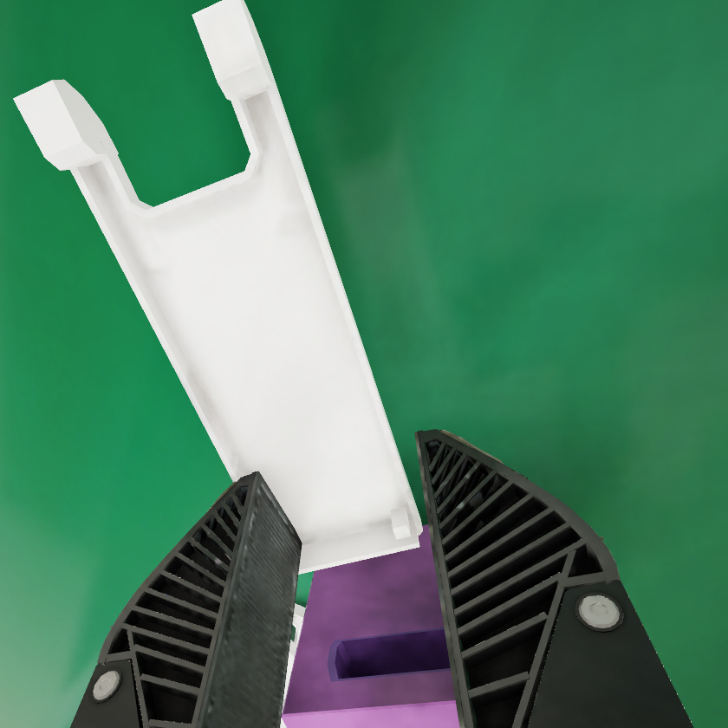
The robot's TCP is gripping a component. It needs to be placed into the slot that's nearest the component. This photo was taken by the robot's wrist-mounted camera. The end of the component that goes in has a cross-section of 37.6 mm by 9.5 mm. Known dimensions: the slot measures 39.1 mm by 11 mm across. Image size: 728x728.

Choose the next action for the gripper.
Tilt the component's back end 3° away from the camera, pivoting on its leading end. Turn it 5° clockwise, as seen from its back end. Move the component 5 mm right and 11 mm toward the camera. Then push it straight in.
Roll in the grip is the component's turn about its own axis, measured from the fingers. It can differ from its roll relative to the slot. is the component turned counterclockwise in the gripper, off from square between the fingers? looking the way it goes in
yes
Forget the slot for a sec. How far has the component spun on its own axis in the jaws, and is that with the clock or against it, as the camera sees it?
3 degrees against the clock
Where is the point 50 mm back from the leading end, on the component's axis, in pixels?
(273, 371)
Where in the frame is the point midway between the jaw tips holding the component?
(330, 493)
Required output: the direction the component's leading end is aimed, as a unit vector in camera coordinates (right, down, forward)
[0.33, 0.85, 0.42]
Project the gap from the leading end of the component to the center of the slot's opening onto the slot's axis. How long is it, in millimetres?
27 mm
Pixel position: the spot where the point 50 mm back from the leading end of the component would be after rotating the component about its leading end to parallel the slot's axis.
(277, 365)
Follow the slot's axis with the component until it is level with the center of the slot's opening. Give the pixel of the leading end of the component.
(378, 626)
